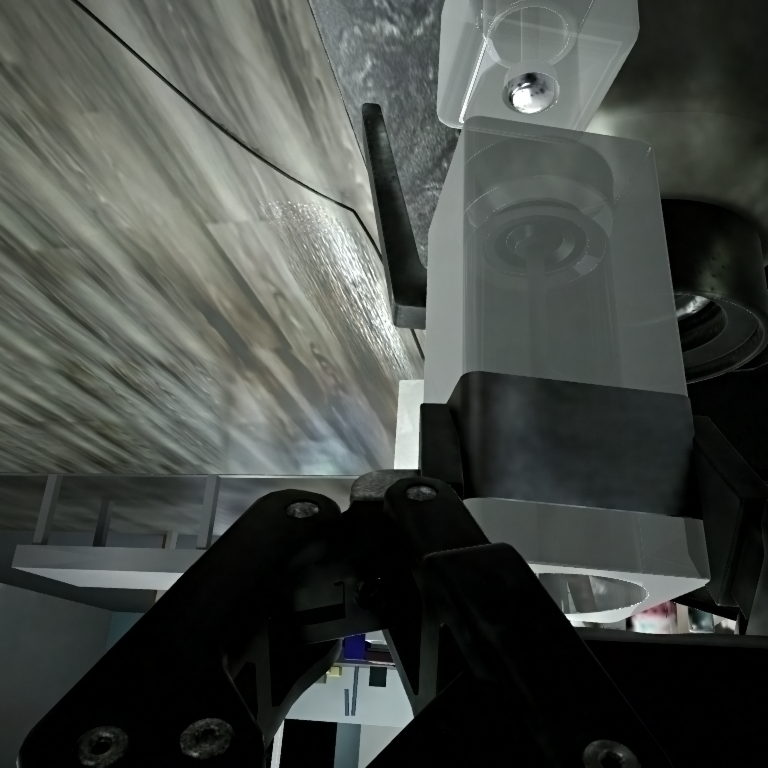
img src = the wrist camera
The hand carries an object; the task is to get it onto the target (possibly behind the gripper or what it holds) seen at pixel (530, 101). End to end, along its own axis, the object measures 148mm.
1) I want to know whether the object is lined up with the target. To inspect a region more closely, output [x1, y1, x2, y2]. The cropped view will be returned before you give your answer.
[370, 10, 740, 380]
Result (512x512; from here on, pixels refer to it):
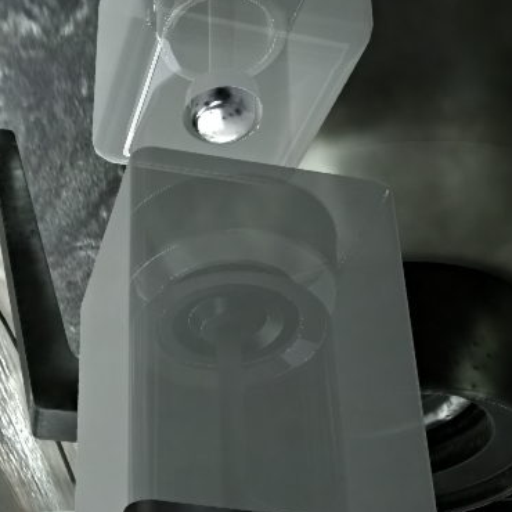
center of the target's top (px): (222, 127)
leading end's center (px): (224, 251)
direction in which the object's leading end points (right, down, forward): [0.05, -0.89, 0.45]
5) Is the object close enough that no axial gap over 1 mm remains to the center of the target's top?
no
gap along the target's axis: 34 mm
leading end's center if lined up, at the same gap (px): (223, 265)
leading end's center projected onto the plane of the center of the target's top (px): (223, 111)
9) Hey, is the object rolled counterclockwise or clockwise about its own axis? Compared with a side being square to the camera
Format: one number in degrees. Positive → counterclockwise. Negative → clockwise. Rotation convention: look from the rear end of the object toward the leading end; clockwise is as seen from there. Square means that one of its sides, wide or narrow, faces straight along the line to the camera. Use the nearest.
-19.9
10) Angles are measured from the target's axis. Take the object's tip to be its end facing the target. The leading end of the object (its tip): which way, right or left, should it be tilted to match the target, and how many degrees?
Right, 1.6°
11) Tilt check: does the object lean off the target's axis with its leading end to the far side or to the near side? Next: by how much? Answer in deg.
3.8° to the far side
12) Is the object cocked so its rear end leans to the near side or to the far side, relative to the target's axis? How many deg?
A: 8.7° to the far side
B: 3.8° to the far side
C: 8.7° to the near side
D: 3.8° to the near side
D
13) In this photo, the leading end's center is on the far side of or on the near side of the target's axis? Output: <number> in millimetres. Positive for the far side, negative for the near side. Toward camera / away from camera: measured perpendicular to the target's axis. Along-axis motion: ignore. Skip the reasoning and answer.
-4
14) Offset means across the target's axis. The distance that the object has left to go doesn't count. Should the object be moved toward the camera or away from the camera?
away from the camera
